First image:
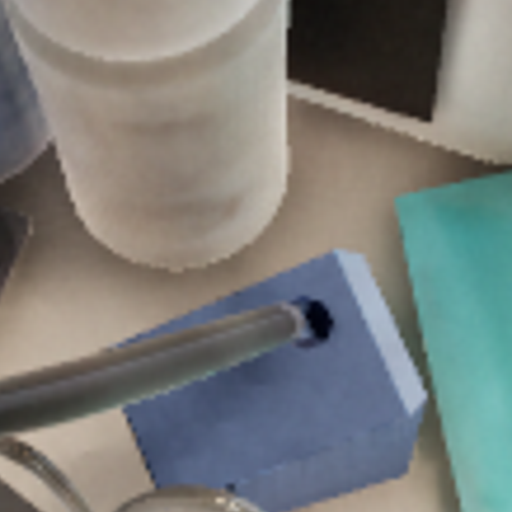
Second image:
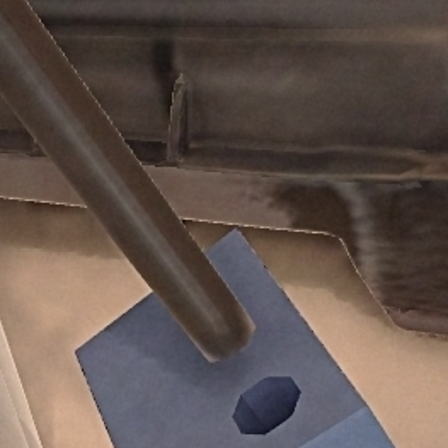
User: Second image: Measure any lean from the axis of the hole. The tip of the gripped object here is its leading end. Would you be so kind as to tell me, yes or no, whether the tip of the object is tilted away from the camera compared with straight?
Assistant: No
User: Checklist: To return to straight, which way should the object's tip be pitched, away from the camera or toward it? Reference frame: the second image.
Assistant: The tip should be pitched 12° away from the camera.
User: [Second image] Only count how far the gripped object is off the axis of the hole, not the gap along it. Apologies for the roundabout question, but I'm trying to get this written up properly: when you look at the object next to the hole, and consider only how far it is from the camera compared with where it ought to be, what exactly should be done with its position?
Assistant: Move it closer to the camera
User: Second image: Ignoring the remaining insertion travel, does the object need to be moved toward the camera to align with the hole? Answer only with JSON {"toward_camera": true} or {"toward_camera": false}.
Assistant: {"toward_camera": true}
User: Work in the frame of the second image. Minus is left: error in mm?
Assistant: 0.9 mm
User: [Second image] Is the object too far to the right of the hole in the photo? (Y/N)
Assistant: Y
